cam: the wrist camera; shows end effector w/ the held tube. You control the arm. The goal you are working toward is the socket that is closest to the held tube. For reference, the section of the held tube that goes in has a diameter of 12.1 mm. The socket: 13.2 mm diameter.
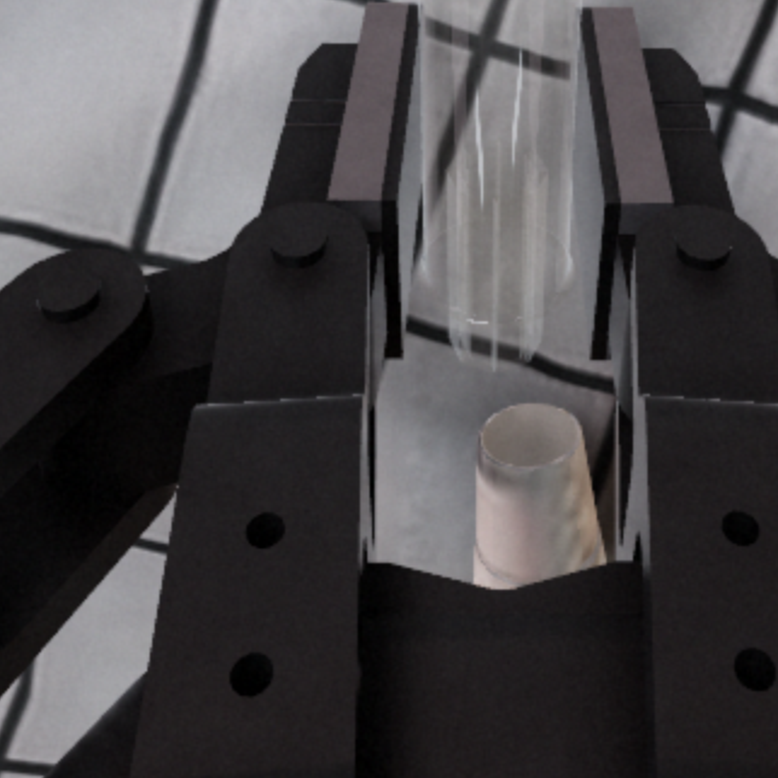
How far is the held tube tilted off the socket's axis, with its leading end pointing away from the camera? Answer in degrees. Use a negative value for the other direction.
+13
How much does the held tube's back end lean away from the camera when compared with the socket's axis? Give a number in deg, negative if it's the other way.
-13
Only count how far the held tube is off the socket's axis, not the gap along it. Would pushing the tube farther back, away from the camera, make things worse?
Yes
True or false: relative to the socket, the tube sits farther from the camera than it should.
True
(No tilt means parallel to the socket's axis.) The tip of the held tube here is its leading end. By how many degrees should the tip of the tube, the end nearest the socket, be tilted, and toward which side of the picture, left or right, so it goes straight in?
4° to the right
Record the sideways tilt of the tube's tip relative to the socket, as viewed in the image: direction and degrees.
Left, 4°
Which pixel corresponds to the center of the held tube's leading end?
(495, 337)
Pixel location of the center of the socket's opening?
(529, 434)
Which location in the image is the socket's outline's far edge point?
(526, 404)
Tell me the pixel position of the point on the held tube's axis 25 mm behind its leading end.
(497, 196)
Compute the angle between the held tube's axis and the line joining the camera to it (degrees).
44
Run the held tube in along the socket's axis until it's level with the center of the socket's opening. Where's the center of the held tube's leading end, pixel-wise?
(503, 423)
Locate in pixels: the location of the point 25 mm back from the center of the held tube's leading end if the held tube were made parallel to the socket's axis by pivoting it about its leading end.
(481, 174)
